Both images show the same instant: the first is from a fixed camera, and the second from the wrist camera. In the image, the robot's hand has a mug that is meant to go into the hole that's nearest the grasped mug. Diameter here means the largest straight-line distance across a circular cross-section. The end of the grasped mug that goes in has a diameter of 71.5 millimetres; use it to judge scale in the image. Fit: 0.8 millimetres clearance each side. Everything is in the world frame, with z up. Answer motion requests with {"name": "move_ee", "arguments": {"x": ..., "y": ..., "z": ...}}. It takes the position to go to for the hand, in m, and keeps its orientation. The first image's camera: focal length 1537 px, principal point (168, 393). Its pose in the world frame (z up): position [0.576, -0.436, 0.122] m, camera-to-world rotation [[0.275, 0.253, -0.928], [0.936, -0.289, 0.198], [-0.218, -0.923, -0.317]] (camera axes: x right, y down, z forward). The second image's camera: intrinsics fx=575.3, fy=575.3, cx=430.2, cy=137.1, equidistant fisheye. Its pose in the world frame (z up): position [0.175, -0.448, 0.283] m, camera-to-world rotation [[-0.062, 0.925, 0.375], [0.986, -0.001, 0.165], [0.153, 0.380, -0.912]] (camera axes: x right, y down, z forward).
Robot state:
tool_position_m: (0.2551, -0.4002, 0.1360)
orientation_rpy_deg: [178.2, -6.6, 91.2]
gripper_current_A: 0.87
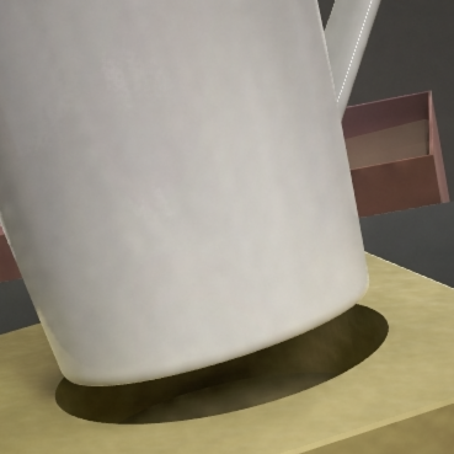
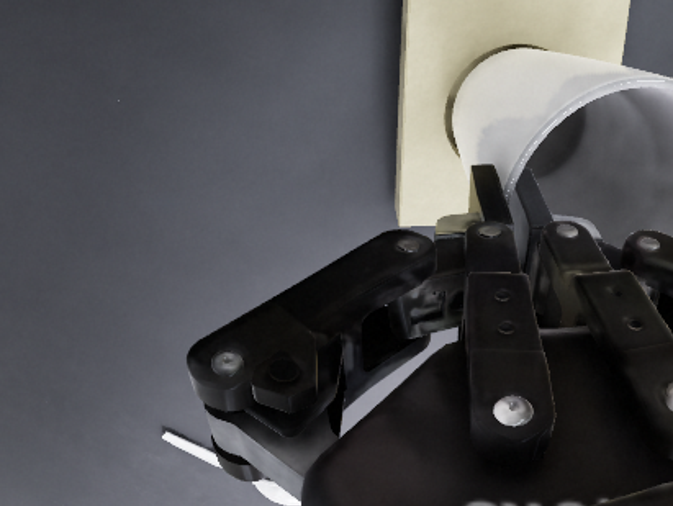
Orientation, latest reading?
[178.2, -6.6, 91.2]

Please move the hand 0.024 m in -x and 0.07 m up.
{"name": "move_ee", "arguments": {"x": 0.2311, "y": -0.4002, "z": 0.2060}}

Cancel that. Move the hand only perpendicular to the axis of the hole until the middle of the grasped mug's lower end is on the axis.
{"name": "move_ee", "arguments": {"x": 0.2560, "y": -0.4009, "z": 0.1360}}
